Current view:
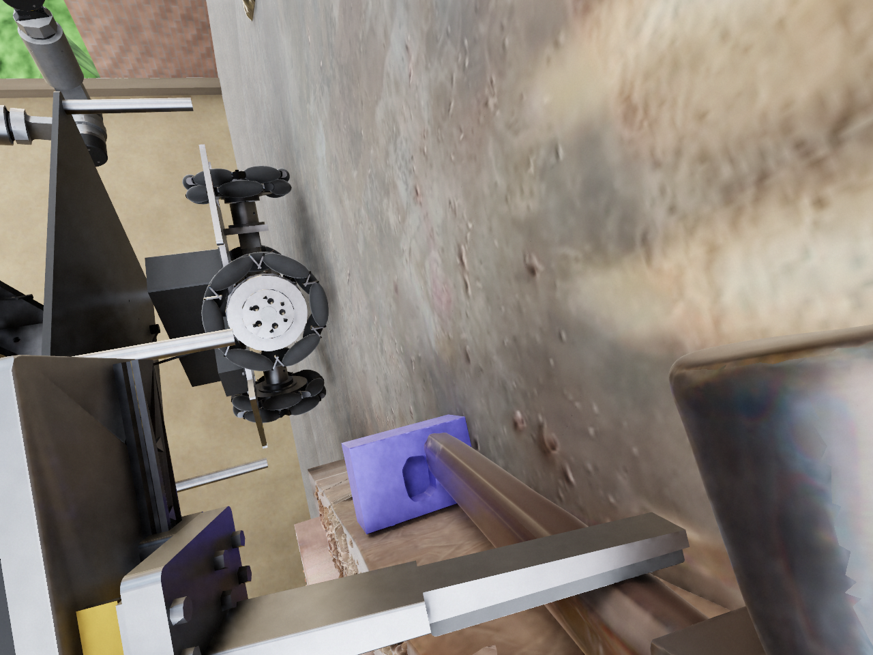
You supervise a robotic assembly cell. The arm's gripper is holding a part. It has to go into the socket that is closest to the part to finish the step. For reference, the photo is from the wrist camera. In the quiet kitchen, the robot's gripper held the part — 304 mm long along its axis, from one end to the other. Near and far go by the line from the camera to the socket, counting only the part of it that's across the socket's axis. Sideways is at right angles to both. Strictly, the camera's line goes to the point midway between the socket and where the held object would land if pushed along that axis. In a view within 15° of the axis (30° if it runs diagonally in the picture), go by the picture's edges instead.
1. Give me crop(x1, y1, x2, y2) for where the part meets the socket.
crop(360, 350, 530, 520)
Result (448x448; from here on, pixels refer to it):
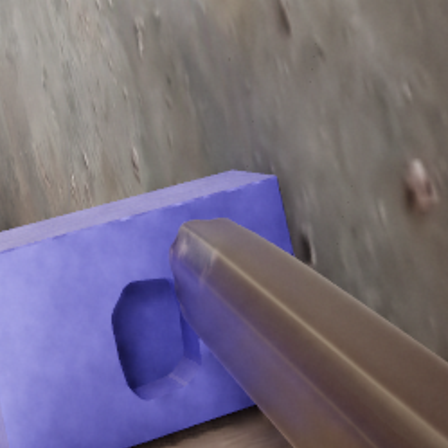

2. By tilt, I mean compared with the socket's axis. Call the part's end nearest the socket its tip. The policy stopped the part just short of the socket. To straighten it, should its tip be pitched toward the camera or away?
Its tip should be pitched toward the camera.

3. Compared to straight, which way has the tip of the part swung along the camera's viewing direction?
Away from the camera

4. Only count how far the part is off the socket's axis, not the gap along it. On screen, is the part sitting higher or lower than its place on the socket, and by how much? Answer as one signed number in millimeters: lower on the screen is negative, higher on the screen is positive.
+21 mm

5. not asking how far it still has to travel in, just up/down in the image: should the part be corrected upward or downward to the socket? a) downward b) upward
a

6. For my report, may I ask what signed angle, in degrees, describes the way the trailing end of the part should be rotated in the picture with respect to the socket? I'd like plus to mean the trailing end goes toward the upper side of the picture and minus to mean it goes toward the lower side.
+6°

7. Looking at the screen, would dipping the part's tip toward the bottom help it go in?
Yes

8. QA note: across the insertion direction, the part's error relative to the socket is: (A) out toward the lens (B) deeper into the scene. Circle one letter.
B

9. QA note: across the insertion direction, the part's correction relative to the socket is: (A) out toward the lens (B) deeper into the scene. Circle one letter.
A

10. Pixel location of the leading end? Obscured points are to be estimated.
(211, 271)

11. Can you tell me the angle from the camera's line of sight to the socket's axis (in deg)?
20

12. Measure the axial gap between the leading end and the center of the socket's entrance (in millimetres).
8

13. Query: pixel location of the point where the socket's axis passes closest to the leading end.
(166, 341)

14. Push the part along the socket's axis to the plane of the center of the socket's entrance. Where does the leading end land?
(201, 267)

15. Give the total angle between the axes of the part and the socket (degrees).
10
